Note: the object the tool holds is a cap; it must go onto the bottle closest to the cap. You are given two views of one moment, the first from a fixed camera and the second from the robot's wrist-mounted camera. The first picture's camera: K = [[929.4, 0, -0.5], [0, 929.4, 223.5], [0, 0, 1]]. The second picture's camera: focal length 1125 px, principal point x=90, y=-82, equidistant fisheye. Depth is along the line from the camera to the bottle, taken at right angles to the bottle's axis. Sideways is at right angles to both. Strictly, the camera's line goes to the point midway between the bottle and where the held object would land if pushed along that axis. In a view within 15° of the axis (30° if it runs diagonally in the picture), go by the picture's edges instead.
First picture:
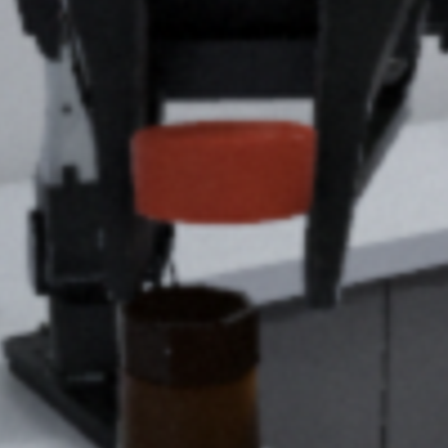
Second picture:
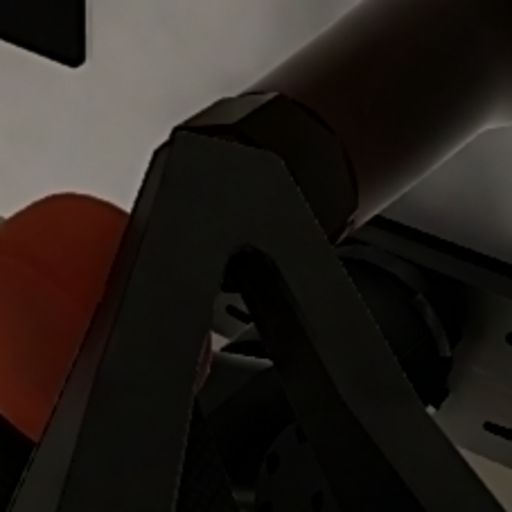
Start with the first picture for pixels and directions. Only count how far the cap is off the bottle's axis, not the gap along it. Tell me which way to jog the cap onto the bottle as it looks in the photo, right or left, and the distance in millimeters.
Left, 7 millimeters
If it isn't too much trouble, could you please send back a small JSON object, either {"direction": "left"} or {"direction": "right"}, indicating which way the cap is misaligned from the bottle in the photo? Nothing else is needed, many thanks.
{"direction": "right"}
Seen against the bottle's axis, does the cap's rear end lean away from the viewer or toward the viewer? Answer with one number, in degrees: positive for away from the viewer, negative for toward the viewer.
+2
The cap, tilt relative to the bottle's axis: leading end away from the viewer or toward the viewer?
Toward
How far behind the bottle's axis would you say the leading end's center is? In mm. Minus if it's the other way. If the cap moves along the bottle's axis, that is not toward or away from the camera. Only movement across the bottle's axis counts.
0
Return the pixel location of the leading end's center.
x=221, y=209
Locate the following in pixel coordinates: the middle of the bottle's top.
x=185, y=304
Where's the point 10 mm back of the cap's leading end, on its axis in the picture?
x=221, y=151
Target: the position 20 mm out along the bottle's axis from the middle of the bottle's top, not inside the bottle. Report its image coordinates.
x=181, y=194
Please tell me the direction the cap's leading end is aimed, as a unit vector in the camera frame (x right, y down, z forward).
[0.06, 0.98, 0.19]
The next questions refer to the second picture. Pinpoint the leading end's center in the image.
x=113, y=299
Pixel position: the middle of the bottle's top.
x=228, y=211
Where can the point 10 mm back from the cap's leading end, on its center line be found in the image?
x=56, y=341
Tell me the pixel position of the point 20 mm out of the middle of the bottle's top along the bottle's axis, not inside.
x=123, y=286
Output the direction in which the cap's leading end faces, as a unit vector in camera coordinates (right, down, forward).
[0.66, -0.28, 0.70]
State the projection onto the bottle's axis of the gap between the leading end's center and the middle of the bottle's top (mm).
17
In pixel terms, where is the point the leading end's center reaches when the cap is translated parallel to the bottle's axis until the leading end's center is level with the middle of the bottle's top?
x=201, y=236
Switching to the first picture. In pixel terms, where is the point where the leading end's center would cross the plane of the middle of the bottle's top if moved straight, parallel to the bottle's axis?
x=224, y=304
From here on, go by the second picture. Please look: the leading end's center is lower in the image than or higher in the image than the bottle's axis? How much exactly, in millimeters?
1 mm lower
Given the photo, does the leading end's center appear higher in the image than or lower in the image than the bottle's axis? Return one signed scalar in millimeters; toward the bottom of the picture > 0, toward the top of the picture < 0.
+1
